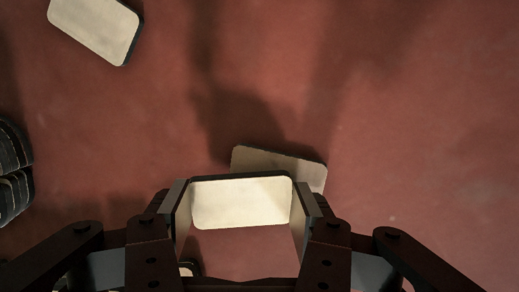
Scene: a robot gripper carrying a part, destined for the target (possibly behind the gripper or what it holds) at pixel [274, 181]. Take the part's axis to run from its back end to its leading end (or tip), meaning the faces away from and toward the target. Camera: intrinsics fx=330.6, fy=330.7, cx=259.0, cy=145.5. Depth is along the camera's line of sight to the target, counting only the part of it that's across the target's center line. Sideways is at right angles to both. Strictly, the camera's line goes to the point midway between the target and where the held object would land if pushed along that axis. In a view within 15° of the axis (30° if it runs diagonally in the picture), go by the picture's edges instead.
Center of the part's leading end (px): (241, 197)
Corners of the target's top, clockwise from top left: (232, 142), (329, 165), (316, 219), (225, 195)
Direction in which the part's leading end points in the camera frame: [-0.03, -0.50, 0.87]
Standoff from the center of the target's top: 11.5 mm
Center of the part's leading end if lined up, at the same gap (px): (270, 190)
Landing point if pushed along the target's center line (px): (247, 188)
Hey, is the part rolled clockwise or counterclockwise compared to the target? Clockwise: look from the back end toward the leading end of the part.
Counterclockwise
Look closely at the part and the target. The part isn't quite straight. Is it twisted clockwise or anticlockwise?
anticlockwise
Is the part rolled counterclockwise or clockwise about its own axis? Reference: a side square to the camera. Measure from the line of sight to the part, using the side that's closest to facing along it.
Counterclockwise
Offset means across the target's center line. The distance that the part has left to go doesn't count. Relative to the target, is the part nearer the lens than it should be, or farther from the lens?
Farther
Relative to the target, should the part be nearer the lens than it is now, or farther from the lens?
Nearer
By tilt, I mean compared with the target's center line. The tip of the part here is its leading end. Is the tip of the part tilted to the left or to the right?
The tip is tilted to the left.
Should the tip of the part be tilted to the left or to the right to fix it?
The tip should be tilted to the right.
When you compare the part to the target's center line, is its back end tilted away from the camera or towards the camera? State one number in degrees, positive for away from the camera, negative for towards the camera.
5.6
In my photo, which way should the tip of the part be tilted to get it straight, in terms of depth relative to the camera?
Away from the camera
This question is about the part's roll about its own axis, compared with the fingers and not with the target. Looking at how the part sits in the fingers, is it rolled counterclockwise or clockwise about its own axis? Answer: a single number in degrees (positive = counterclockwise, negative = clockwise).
6.9
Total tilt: 20.5 degrees
